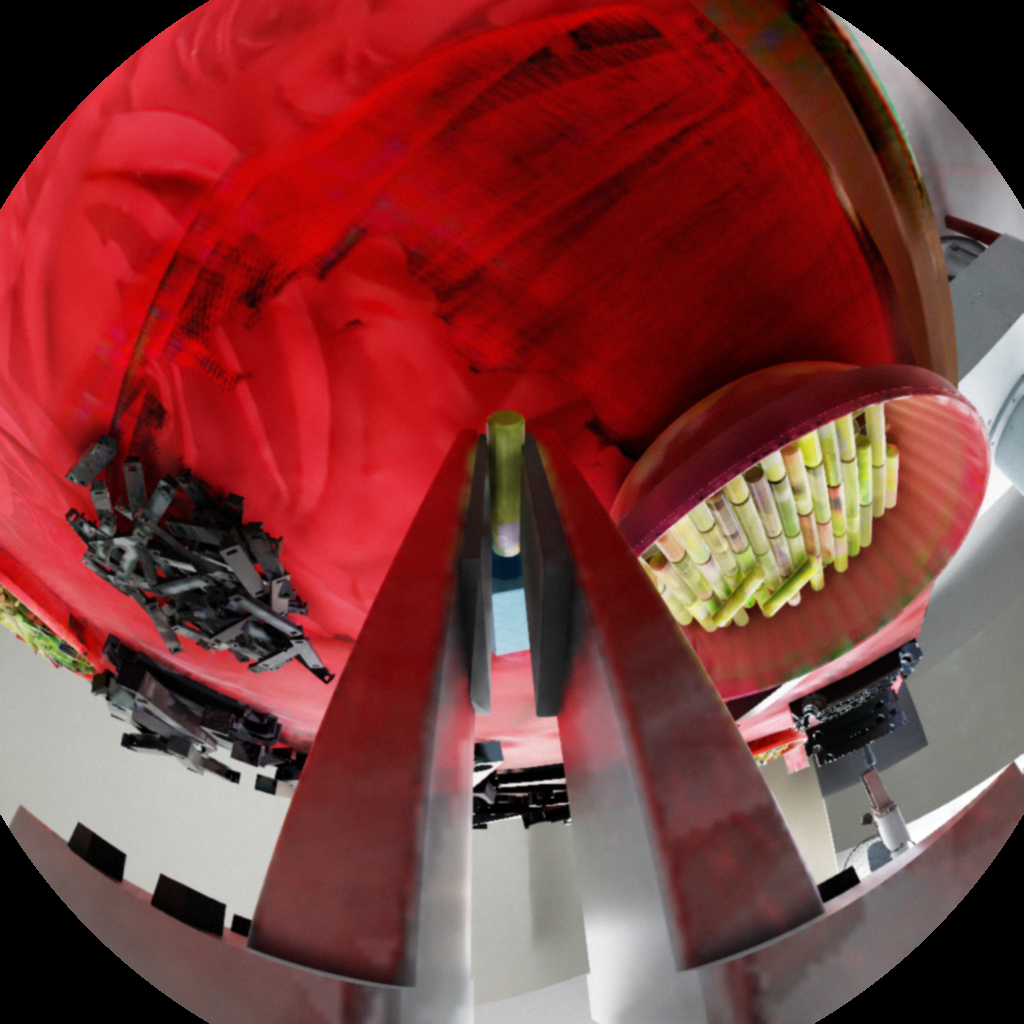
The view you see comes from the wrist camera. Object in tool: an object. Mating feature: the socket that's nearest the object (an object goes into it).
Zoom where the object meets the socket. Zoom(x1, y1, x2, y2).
zoom(440, 460, 620, 640)
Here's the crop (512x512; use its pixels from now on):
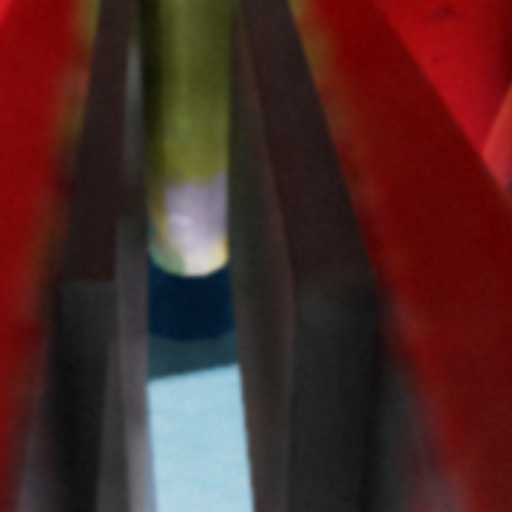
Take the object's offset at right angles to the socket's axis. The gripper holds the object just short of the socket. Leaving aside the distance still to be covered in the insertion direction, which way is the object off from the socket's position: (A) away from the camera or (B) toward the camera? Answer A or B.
A
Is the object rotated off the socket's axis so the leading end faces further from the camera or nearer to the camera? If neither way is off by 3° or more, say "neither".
neither
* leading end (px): (190, 249)
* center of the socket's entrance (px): (189, 283)
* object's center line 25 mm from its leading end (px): (188, 20)
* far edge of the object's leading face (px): (190, 218)
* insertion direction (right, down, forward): [0.00, 0.72, 0.69]
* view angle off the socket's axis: 39°
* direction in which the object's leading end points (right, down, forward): [0.00, 0.74, 0.68]
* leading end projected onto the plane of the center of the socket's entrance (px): (190, 267)
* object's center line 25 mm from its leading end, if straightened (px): (188, 25)
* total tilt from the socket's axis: 1°
